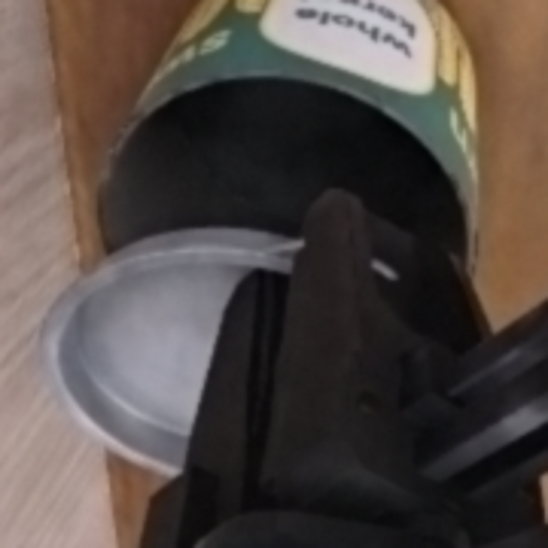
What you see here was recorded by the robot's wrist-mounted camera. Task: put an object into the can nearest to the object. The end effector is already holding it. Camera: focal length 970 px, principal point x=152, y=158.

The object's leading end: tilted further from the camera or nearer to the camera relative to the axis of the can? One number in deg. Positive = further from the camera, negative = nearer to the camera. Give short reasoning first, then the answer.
If it were straight, the object would be seen about 44° from end-on
It's seen about 53° from end-on
Its back end leans 53 - 44 = 9° further from the camera, so its leading end points nearer to the camera
So: -9
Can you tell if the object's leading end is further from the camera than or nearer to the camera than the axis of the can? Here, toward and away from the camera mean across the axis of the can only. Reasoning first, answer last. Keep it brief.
Leading end at x=237, y=346, can at x=277, y=238
Gap along the axis ≈ 9.1 mm
Pushed straight in, it lands at x=246, y=312
Its miss has a component of 79.2 px further from the camera
Scale that way ≈ 4.37 px/mm
Offset = 79.2 / 4.37 = 18.1 mm
So: Further
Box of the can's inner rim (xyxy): [107, 75, 468, 373]
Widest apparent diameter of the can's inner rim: 365 px
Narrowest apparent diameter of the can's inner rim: 287 px
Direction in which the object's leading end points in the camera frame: [0.16, -0.66, 0.74]
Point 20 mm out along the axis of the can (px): x=256, y=314
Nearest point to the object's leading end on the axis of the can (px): x=268, y=271
